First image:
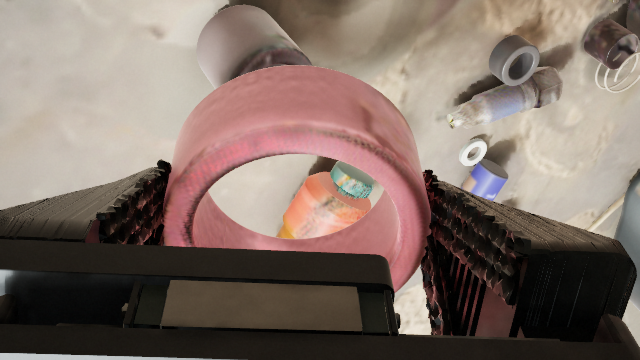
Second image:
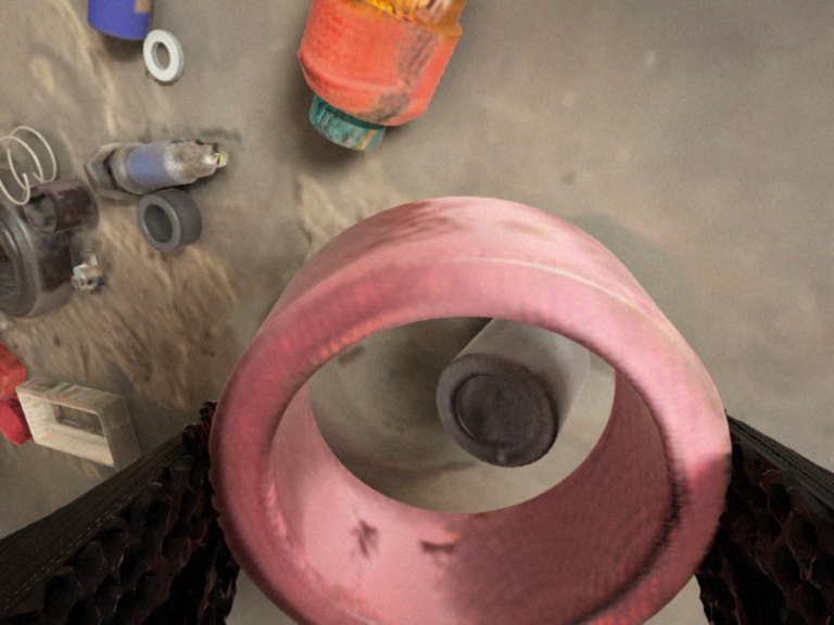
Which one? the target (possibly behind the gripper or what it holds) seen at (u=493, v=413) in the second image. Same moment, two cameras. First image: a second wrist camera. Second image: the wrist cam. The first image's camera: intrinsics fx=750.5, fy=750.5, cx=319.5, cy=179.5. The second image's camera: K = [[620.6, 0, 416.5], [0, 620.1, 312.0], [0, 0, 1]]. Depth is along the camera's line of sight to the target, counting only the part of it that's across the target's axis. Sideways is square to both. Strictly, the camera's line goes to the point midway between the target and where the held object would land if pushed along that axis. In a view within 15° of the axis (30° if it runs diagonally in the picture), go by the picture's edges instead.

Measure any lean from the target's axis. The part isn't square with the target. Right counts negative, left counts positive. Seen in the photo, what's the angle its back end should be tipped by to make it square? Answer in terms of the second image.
21°
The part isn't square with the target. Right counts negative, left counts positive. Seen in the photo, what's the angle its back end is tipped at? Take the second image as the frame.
-21°
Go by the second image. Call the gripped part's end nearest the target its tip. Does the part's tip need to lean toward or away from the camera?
It needs to lean toward the camera.
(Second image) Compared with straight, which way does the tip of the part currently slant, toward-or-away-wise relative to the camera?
Away from the camera
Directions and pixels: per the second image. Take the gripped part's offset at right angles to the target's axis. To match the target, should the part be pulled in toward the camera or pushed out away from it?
Pushed out
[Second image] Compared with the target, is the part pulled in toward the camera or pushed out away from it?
Pulled in
